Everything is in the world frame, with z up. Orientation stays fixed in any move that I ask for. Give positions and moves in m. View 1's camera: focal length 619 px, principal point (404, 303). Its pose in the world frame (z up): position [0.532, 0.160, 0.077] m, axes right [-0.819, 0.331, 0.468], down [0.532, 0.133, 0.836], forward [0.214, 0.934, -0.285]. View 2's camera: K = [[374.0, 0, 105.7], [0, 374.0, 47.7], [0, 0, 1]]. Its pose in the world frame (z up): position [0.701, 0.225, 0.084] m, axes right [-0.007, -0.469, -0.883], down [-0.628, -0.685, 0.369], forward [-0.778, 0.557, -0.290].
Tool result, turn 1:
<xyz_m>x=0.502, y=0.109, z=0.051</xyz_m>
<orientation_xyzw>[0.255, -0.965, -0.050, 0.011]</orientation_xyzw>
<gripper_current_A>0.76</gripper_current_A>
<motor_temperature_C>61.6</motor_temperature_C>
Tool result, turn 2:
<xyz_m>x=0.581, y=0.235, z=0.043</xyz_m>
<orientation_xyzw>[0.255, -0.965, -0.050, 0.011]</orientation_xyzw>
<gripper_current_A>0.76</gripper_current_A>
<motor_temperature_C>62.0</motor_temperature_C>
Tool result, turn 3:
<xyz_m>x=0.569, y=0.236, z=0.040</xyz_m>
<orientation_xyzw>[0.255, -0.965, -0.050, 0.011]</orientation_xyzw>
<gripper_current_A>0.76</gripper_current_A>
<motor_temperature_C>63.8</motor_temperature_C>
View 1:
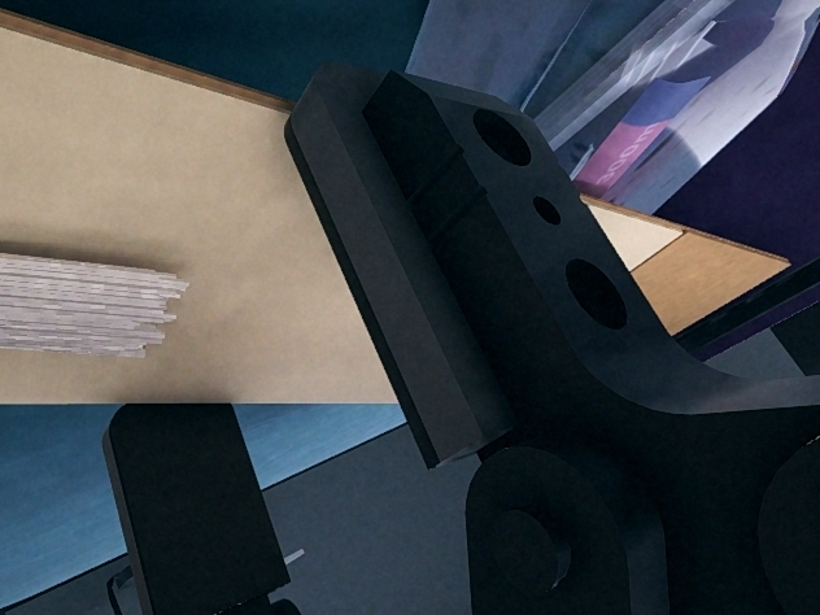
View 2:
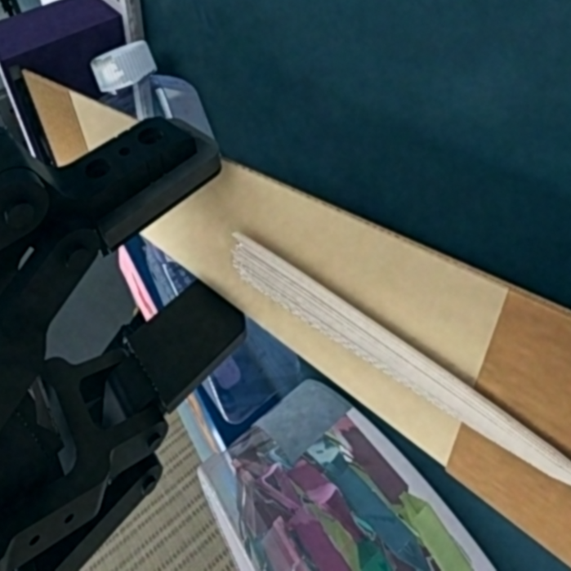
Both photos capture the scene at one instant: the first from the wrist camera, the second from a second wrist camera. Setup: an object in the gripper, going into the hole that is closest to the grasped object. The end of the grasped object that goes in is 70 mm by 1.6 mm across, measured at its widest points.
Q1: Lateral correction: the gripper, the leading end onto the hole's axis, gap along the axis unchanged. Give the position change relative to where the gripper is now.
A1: x=-0.009, y=-0.003, z=0.004
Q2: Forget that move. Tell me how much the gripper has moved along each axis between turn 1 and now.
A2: x=0.067, y=0.127, z=-0.011
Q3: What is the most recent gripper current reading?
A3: 0.76 A
